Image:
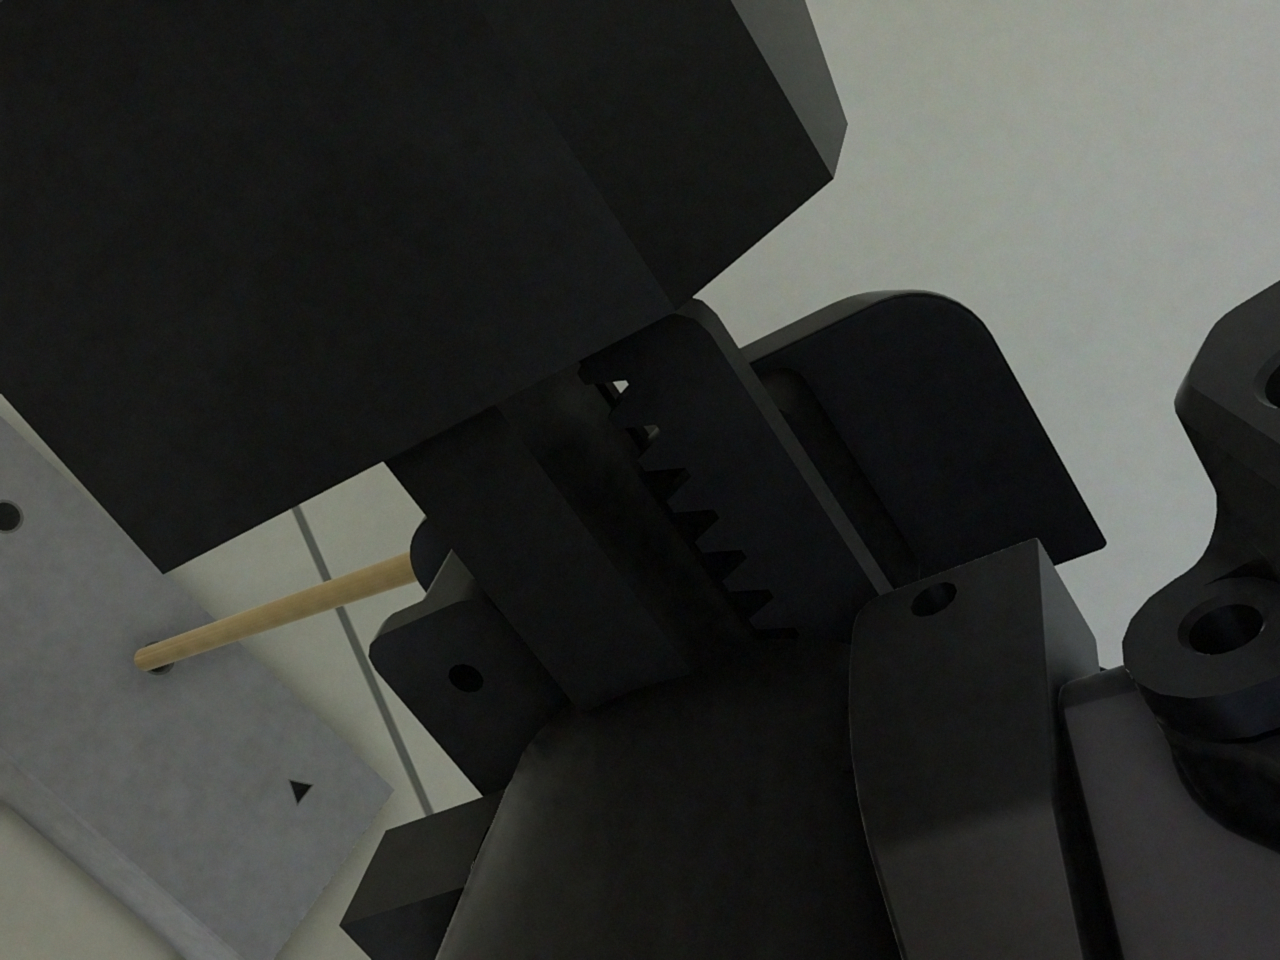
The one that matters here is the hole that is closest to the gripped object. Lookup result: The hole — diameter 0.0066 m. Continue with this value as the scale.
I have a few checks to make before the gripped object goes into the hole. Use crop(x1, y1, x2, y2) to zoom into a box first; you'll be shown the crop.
crop(60, 560, 230, 730)
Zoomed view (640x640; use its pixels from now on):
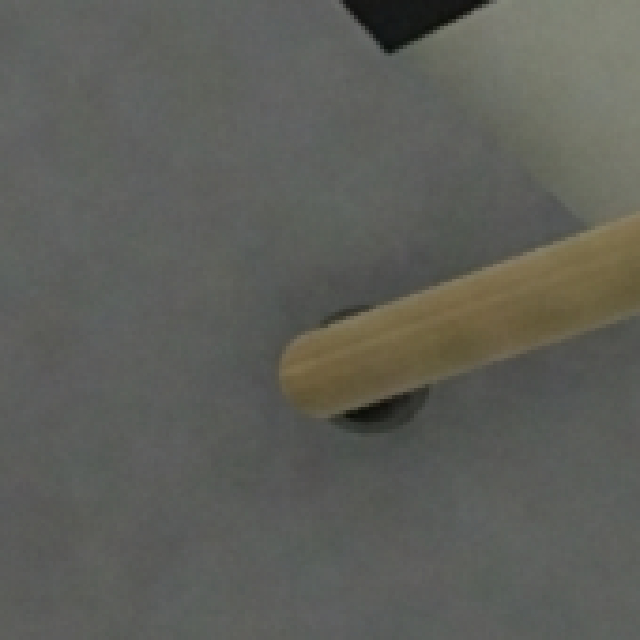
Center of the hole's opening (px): (367,369)
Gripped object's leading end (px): (312,377)
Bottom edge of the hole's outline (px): (359,422)
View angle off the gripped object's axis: 33 degrees
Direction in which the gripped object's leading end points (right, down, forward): [-0.77, 0.27, 0.58]
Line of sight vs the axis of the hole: 24 degrees
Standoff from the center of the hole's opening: 9.6 mm
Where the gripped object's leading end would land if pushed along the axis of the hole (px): (254,413)
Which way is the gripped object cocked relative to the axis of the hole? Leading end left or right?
Left
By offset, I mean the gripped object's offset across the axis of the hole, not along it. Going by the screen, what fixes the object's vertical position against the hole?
Bring it higher
